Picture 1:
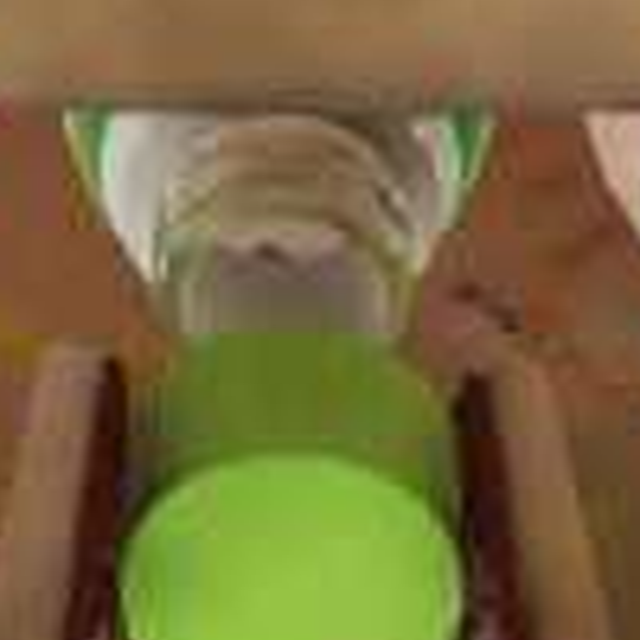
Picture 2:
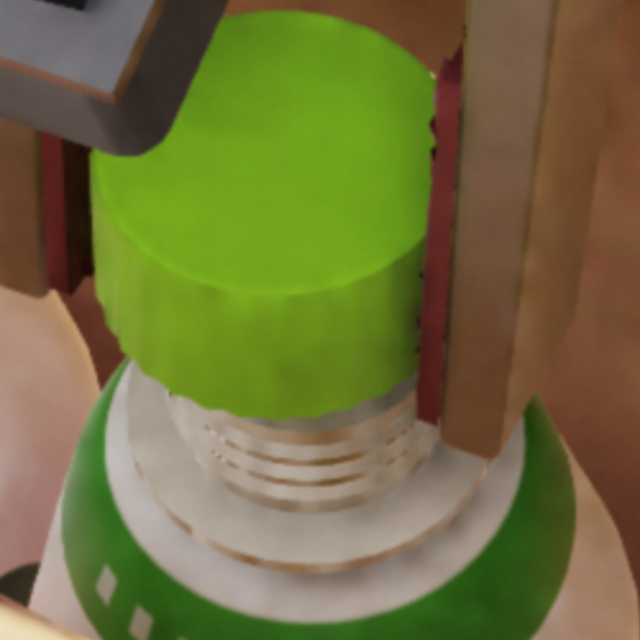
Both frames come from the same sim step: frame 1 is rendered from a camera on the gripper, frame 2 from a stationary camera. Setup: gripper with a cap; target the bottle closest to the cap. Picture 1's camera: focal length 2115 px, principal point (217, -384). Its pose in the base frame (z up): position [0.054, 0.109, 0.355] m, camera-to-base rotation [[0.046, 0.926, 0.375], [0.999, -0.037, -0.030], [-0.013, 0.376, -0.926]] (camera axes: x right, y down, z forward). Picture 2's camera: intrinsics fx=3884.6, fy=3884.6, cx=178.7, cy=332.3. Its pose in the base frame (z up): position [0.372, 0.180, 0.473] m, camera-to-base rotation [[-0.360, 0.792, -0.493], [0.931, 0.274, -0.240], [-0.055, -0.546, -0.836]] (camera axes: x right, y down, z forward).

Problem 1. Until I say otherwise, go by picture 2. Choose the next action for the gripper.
Swing the cap's tail end 3° to the near side, pivoting on its leading end. Move the cap 2.2 mm right and 5.3 mm to the far side. Then guide it straight on.

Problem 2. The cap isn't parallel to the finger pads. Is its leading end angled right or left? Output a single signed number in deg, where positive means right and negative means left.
-1
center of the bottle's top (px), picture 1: (283, 302)
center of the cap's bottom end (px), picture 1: (288, 461)
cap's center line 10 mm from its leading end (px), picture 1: (289, 540)
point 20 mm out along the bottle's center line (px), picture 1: (286, 452)
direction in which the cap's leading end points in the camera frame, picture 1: [0.02, -0.33, 0.95]
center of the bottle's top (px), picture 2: (308, 312)
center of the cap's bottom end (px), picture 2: (280, 267)
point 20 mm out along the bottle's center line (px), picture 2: (302, 182)
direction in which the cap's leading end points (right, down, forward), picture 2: [0.04, 0.59, 0.81]
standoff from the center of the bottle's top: 15.2 mm
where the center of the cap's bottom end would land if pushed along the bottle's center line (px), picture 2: (286, 364)
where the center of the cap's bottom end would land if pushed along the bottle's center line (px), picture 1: (285, 348)

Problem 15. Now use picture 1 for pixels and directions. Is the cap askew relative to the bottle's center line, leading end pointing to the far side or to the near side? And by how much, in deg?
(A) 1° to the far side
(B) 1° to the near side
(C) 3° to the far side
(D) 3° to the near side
C

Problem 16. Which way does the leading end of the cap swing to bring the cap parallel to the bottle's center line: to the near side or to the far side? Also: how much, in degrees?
near side, 3°
